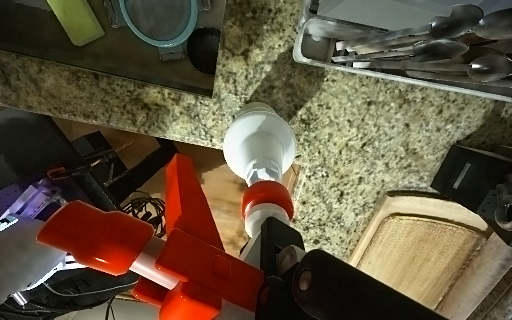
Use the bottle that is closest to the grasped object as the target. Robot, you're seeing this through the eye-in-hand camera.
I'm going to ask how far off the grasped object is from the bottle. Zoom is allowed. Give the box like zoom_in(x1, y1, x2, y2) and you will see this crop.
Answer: zoom_in(220, 150, 320, 250)
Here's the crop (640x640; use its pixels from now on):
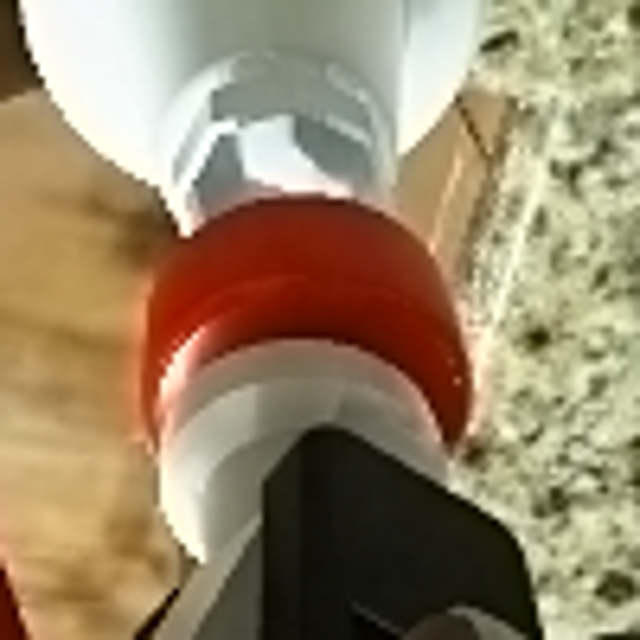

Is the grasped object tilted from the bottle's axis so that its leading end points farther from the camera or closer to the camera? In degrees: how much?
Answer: Closer, 4°

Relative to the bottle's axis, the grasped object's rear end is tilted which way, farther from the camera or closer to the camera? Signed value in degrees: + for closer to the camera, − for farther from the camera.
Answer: -4

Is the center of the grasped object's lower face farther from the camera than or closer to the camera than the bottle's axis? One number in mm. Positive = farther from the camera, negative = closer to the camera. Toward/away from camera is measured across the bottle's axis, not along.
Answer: 4.7

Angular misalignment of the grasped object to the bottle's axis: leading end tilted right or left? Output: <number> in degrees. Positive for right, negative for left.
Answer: 1

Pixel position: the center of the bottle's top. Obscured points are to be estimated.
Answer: [285, 206]

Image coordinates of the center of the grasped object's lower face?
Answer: [298, 327]

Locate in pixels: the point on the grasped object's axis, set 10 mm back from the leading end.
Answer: [305, 386]

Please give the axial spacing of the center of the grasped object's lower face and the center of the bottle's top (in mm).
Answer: 19.7 mm

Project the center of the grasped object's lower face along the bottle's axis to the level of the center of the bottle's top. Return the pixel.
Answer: [287, 240]
